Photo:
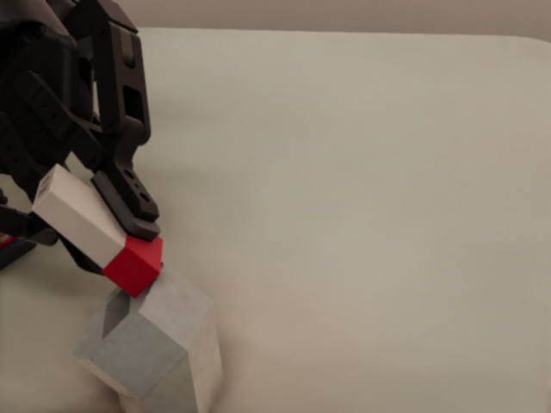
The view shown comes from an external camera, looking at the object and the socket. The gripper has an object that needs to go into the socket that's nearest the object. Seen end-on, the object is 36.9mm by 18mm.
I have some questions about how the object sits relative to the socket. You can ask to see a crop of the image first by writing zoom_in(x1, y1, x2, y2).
zoom_in(0, 163, 250, 413)
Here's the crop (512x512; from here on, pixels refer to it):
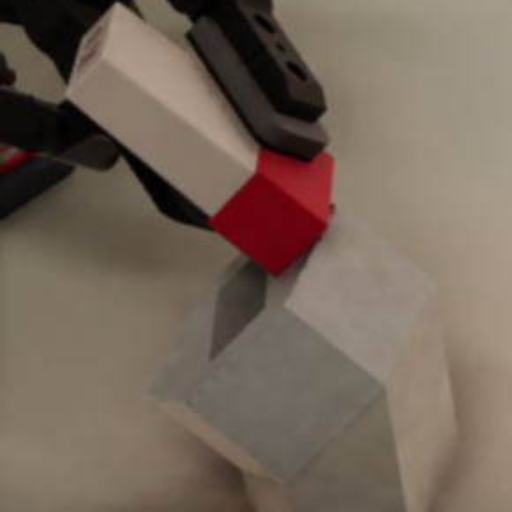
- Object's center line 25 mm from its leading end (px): [223, 152]

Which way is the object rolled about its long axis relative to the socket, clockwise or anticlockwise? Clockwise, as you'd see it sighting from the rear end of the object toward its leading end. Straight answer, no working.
Clockwise
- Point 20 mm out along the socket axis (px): [174, 246]
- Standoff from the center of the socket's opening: 1.4 mm

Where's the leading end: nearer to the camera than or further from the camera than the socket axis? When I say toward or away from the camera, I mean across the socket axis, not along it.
Nearer

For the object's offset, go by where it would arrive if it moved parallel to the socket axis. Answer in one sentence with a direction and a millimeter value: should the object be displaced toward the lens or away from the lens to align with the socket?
It should be displaced 5.2 mm away from the lens.

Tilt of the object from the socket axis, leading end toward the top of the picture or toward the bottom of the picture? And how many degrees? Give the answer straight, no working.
1° up

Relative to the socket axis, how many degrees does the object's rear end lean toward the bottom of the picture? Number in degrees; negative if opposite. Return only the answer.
1
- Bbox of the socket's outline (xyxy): [209, 237, 270, 364]
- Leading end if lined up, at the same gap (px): [235, 295]
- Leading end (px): [306, 218]
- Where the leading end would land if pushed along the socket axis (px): [311, 221]
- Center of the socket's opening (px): [240, 299]
